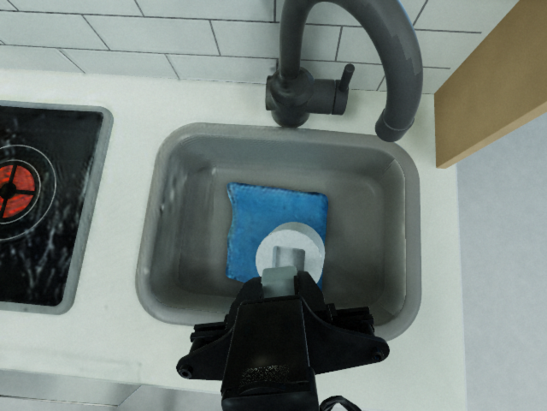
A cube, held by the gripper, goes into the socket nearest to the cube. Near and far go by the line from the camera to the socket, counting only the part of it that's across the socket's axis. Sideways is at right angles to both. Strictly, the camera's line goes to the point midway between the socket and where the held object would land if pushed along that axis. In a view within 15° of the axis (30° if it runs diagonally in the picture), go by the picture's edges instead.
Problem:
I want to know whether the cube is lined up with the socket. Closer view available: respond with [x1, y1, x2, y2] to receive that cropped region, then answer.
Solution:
[230, 220, 330, 320]
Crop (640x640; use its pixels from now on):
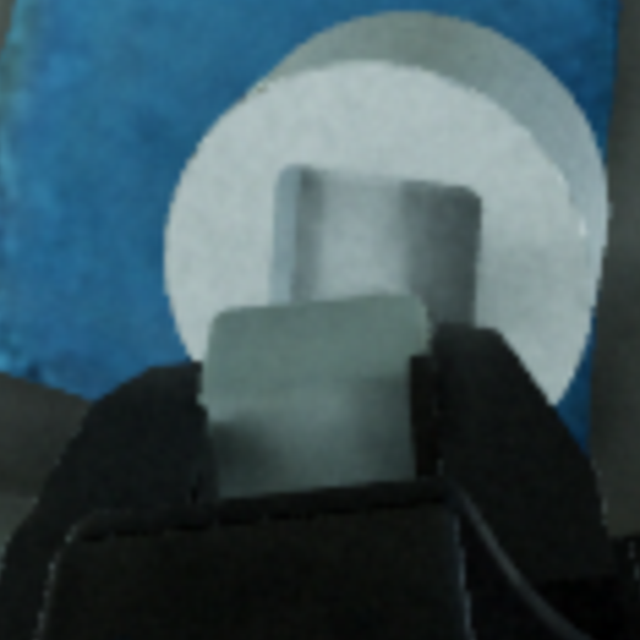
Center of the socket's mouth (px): (372, 275)
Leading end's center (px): (327, 394)
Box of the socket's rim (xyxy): [264, 162, 484, 390]
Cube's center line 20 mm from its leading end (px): (325, 480)
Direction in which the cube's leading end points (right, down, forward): [0.04, -0.18, 0.98]
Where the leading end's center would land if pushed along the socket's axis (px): (375, 303)

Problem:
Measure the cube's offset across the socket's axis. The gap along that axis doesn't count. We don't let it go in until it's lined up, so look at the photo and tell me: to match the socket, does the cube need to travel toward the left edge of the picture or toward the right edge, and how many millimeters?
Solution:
Toward the left edge, 2.1 mm

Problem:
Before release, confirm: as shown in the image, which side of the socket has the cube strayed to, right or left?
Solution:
Right

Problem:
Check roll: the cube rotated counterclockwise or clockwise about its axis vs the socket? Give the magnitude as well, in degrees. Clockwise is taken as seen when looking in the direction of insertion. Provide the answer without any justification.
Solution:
Counterclockwise, 10°

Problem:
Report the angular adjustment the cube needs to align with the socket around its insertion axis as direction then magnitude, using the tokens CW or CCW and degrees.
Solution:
CW 10

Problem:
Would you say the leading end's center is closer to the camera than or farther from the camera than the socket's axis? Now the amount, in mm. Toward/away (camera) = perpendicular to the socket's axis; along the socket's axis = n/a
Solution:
Farther, 3.2 mm

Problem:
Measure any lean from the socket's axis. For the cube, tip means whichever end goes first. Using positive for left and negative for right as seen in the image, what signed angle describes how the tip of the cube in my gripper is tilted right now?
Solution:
11°

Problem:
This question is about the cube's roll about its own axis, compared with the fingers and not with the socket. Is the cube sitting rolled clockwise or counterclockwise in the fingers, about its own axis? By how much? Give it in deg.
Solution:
Clockwise, 1°
